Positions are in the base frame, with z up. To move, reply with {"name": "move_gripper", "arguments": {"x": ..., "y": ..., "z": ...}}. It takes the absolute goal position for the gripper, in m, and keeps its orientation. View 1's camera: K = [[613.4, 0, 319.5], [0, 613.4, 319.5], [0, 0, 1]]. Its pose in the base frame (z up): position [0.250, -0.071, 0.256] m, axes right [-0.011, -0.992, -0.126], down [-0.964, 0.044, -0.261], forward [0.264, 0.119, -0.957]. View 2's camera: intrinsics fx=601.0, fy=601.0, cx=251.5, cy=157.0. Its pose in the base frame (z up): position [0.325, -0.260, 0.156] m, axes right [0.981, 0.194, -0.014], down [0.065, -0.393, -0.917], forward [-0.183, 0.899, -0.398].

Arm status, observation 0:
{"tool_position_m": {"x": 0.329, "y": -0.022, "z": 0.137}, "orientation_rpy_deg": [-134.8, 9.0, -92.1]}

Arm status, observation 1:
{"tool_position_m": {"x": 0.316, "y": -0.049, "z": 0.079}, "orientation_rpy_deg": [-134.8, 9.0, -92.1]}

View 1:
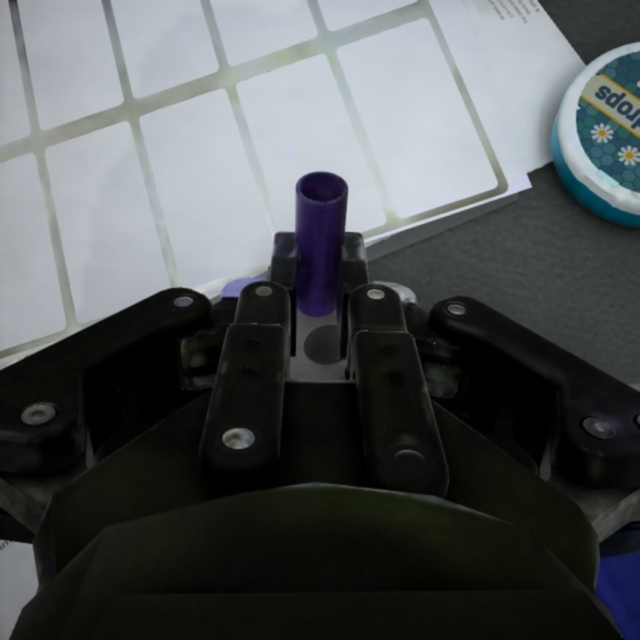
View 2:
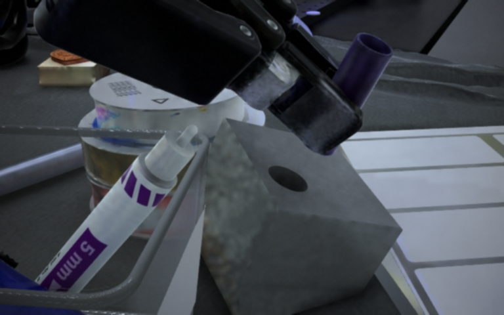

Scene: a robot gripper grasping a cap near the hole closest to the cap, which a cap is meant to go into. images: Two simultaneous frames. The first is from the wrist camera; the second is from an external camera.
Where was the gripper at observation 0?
{"x": 0.329, "y": -0.022, "z": 0.137}

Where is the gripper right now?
{"x": 0.316, "y": -0.049, "z": 0.079}

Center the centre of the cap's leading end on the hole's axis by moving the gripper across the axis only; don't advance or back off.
{"name": "move_gripper", "arguments": {"x": 0.312, "y": -0.051, "z": 0.081}}

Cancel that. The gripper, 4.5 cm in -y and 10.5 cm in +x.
{"name": "move_gripper", "arguments": {"x": 0.421, "y": -0.094, "z": 0.079}}
